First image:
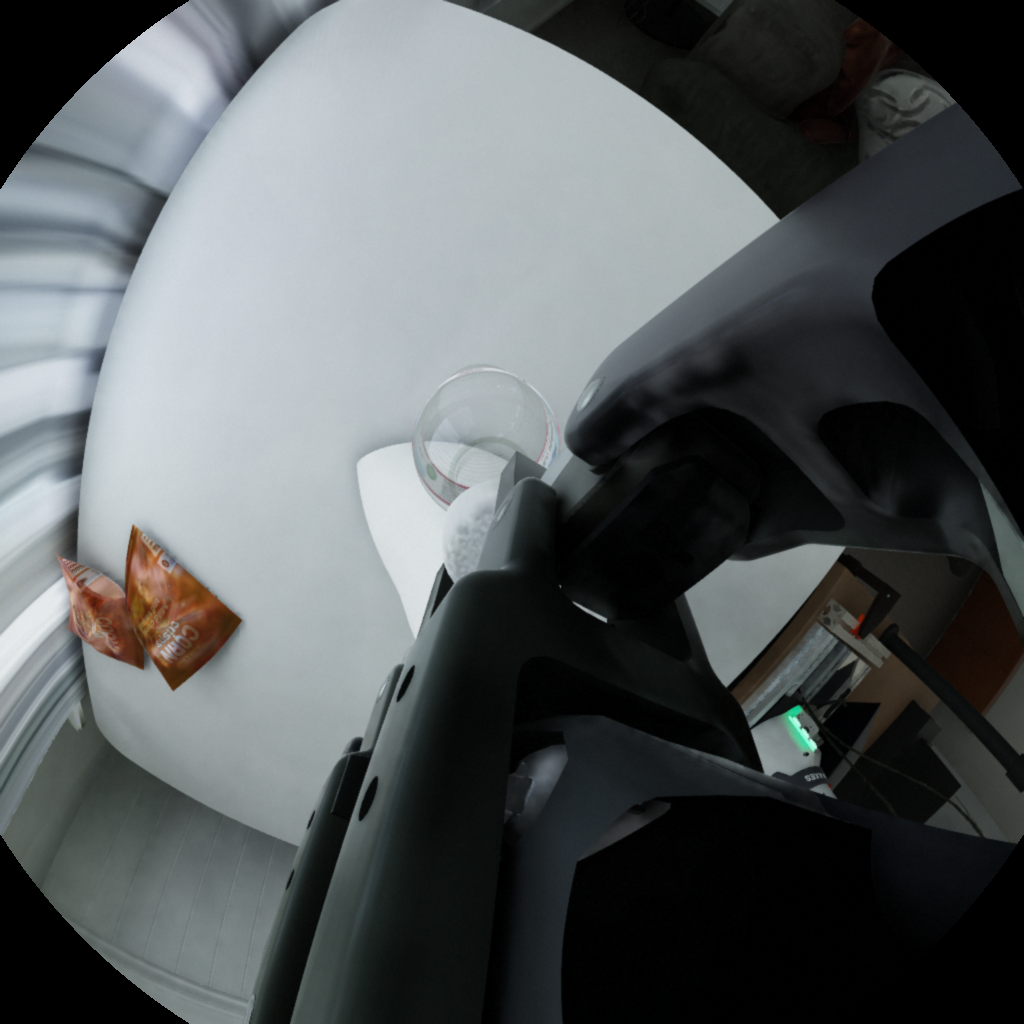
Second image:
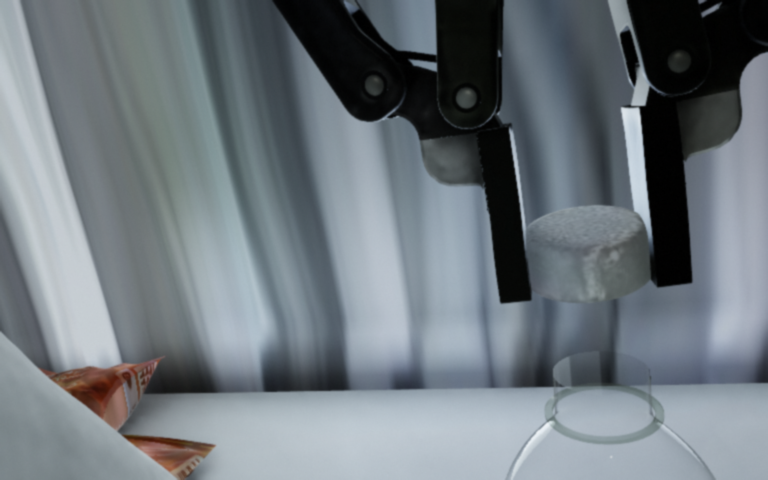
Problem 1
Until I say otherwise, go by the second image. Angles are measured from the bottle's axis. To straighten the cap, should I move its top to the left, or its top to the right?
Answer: Top to the right
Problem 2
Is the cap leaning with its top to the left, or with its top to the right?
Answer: Top to the left
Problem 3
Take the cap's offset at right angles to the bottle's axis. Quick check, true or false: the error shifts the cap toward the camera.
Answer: True
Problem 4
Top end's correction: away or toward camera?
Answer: away
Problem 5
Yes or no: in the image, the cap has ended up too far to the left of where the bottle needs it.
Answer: Yes
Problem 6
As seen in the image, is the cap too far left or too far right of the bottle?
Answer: Too far left
